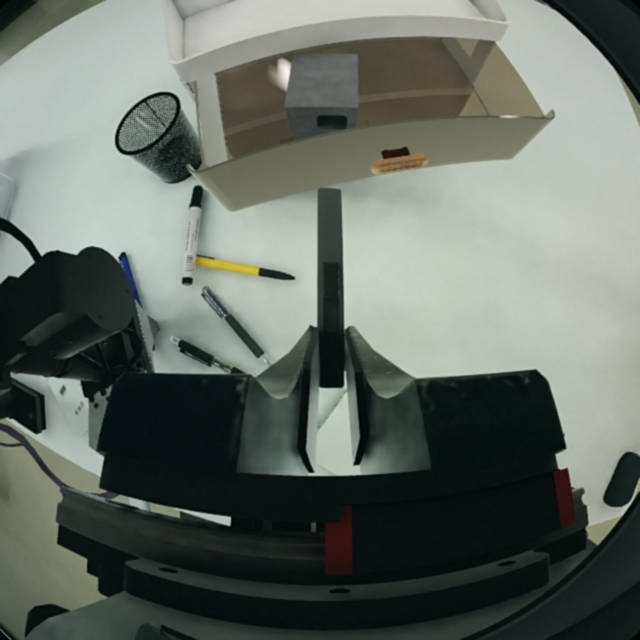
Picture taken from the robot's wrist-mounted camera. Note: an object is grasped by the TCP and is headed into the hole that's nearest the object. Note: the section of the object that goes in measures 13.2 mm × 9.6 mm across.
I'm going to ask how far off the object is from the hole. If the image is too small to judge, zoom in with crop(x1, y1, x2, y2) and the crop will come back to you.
crop(230, 110, 430, 310)
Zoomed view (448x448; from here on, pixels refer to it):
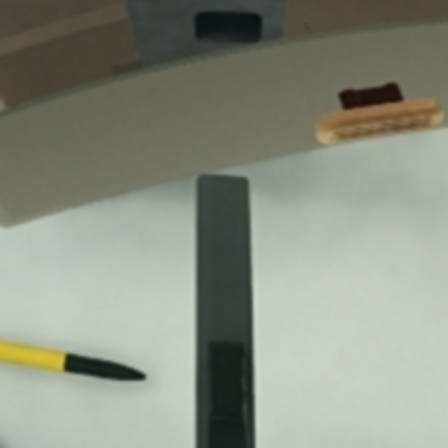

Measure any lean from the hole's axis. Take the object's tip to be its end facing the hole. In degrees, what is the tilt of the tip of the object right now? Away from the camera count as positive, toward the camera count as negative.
+5°

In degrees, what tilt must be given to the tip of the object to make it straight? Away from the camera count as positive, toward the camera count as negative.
-5°

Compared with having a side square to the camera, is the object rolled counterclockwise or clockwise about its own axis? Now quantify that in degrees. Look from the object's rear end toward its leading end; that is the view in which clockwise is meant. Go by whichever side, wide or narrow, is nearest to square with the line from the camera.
5° clockwise

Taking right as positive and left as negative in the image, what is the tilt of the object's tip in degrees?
-3°

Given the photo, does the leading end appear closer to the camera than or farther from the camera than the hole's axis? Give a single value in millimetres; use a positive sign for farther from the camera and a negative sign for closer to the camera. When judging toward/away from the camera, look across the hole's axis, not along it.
10

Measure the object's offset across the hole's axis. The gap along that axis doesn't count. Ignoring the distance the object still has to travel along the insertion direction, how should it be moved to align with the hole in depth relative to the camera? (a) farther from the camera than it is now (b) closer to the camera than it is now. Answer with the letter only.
b
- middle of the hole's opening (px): (228, 27)
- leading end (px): (221, 180)
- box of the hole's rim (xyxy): [192, 11, 262, 44]
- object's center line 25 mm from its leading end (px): (222, 271)
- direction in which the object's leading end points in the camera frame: [0.00, -0.99, 0.11]
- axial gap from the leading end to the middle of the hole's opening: 42 mm
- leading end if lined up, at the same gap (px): (221, 163)
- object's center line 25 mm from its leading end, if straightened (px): (217, 274)
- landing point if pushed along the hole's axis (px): (227, 48)
